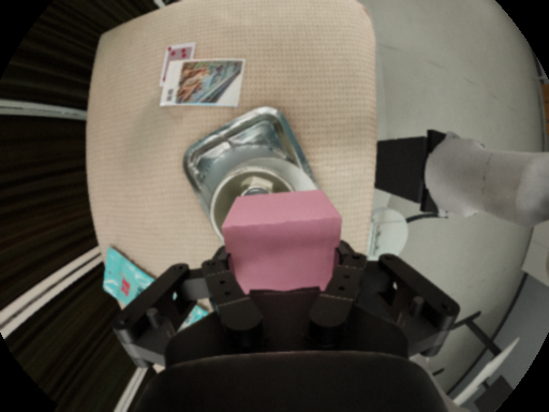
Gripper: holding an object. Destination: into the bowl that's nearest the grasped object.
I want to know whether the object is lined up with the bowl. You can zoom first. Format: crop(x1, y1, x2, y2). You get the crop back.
crop(160, 80, 420, 340)
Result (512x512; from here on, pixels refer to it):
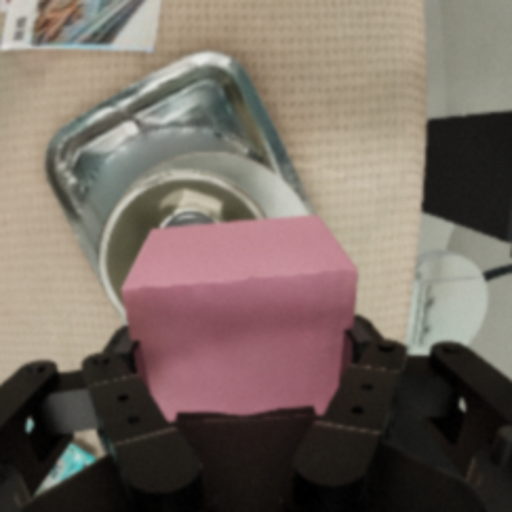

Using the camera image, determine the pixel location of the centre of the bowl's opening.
(186, 262)

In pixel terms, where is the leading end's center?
(238, 296)

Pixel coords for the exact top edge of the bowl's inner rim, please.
(184, 177)

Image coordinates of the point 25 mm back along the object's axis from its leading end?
(240, 325)

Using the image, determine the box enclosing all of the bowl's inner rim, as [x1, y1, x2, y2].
[105, 178, 269, 338]

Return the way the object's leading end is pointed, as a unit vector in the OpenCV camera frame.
[0.00, -0.36, 0.93]

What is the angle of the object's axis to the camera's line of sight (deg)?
28

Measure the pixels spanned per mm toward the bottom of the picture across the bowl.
1.3

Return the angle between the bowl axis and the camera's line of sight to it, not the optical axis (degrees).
16

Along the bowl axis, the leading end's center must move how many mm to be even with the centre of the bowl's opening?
Can't tell exactly at this size: probably 99 to 131 mm. A closer look would settle it.

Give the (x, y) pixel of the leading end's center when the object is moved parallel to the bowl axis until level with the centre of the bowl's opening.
(232, 240)

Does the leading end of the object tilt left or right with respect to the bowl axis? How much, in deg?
0 degrees

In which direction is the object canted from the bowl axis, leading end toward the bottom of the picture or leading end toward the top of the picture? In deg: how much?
8 degrees up

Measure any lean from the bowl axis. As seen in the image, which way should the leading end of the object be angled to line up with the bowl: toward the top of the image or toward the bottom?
bottom

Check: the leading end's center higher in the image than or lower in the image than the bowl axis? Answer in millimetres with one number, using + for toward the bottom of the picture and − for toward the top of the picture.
-17

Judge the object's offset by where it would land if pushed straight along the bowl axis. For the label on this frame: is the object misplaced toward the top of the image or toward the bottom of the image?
Top
